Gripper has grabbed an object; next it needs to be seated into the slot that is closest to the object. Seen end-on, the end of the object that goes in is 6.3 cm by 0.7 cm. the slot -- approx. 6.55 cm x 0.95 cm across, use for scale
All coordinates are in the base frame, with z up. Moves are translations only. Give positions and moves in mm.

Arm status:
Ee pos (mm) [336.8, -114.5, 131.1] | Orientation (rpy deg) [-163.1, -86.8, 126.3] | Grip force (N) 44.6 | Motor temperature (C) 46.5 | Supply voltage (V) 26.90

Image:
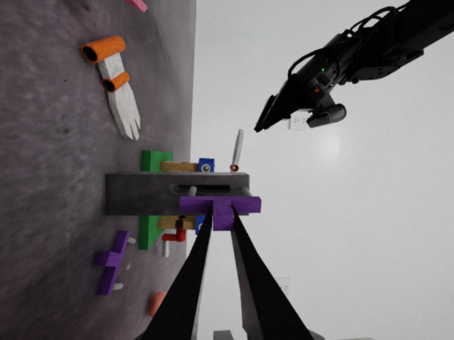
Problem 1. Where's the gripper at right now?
[336.8, -114.5, 131.1]
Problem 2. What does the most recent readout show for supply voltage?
26.90 V
